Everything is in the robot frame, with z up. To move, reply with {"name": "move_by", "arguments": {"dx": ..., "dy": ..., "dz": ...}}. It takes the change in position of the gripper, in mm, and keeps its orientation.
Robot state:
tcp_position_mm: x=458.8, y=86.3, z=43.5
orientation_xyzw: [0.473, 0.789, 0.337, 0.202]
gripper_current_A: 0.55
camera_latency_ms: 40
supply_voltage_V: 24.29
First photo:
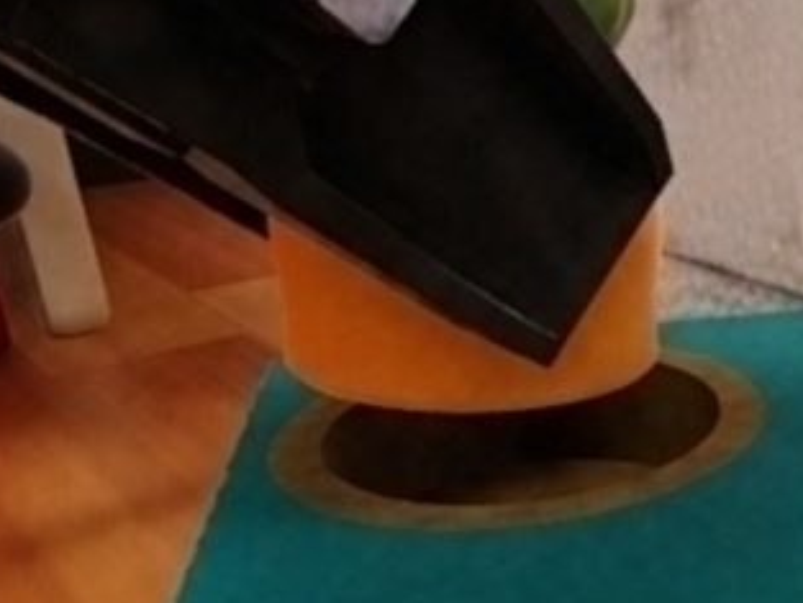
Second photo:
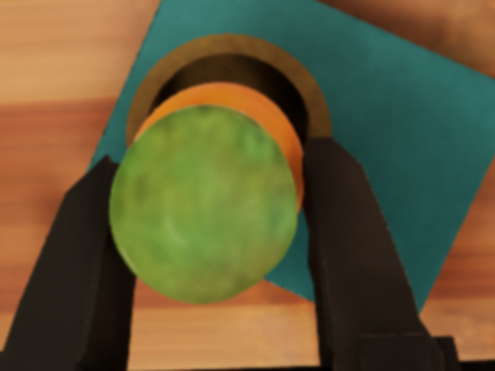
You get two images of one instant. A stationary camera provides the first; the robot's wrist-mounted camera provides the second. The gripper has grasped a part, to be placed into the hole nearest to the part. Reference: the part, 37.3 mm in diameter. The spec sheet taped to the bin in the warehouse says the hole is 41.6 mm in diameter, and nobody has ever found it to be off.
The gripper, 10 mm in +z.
{"name": "move_by", "arguments": {"dx": 0.0, "dy": 0.0, "dz": 10.0}}
